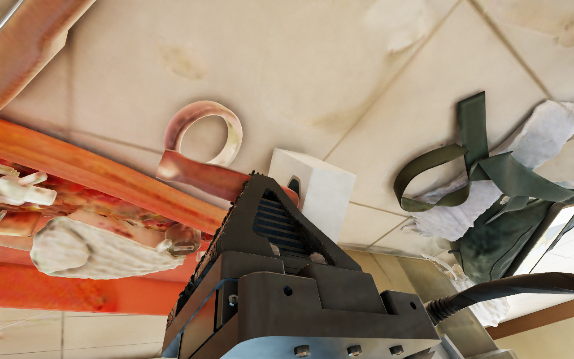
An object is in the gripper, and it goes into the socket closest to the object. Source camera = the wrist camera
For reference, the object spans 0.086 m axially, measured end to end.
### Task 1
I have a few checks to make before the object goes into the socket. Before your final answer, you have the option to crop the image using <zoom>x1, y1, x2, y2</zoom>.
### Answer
<zoom>180, 100, 370, 290</zoom>
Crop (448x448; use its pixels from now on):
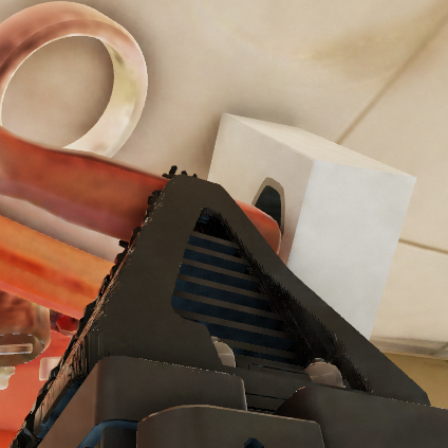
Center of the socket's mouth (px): [266, 219]
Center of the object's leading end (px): [273, 247]
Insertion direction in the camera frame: [0.91, 0.13, 0.40]
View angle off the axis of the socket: 65°
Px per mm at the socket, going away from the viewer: 1.4
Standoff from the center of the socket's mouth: 1 mm
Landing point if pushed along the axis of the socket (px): [277, 247]

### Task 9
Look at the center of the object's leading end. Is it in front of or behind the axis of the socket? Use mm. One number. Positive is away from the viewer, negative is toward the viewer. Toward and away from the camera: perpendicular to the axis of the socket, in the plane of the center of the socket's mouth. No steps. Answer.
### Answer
-10

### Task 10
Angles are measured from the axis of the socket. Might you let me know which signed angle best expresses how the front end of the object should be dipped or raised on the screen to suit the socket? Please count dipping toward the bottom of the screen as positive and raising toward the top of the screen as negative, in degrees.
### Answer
-10°

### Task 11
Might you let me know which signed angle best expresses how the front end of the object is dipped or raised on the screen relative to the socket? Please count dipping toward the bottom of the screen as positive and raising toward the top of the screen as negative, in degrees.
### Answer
+10°

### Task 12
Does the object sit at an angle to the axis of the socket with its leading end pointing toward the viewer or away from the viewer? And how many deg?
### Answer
Away, 1°

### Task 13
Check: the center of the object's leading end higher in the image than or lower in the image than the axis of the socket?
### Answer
Lower

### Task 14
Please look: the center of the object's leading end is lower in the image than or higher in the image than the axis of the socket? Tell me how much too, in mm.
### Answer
Lower, 8 mm
